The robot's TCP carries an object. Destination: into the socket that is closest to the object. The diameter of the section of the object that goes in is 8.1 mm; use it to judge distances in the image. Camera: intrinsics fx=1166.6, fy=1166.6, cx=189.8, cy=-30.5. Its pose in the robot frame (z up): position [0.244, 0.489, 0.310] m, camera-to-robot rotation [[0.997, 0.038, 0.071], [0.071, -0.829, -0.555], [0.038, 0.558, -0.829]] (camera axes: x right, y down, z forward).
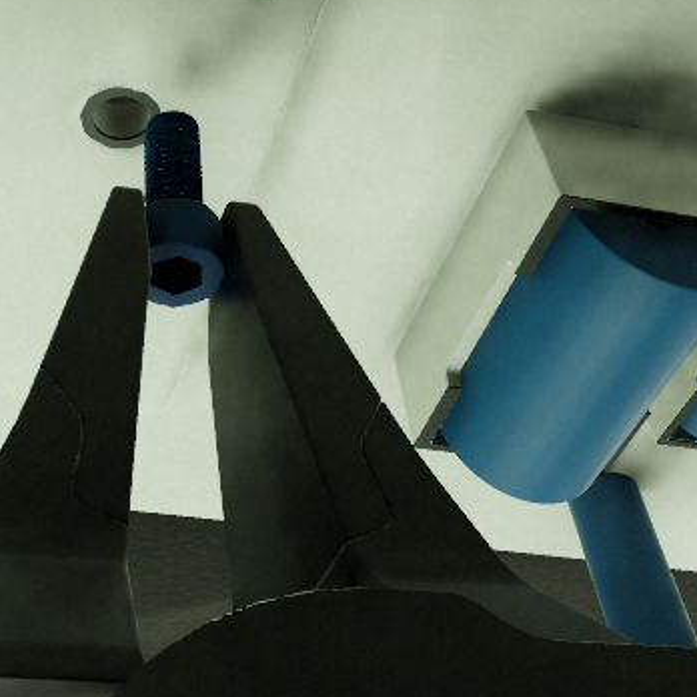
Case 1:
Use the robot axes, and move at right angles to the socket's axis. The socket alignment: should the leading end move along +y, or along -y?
-y
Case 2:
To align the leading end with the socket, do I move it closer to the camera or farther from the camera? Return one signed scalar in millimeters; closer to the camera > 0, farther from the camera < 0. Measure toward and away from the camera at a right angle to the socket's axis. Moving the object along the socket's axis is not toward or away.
-5.1
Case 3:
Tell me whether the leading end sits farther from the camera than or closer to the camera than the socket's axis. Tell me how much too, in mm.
closer, 5.1 mm
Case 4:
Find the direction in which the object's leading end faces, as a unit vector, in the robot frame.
[0.00, 0.01, -1.00]
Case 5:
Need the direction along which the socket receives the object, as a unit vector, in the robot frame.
[0.00, 0.00, -1.00]
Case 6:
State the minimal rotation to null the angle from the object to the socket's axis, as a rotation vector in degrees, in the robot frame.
[-1, 0, 0]
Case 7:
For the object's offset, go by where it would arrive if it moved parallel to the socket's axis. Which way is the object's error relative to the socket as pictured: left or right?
Right
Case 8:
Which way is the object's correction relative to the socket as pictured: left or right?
Left
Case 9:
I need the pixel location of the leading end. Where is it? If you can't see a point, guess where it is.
(171, 128)
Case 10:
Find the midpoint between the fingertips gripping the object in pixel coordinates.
(167, 217)
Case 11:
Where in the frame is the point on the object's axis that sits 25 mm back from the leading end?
(176, 257)
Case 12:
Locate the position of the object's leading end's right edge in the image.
(199, 128)
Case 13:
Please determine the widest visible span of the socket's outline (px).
58 px
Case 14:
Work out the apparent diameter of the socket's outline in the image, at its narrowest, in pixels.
43 px
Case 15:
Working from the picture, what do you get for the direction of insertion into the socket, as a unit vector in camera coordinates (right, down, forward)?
[-0.04, -0.56, 0.83]
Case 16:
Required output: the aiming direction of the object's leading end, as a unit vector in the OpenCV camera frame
[-0.04, -0.57, 0.82]
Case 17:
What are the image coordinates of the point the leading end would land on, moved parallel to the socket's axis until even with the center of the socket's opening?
(170, 93)
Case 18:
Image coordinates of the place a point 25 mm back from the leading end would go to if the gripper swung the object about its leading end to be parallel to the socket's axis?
(176, 256)
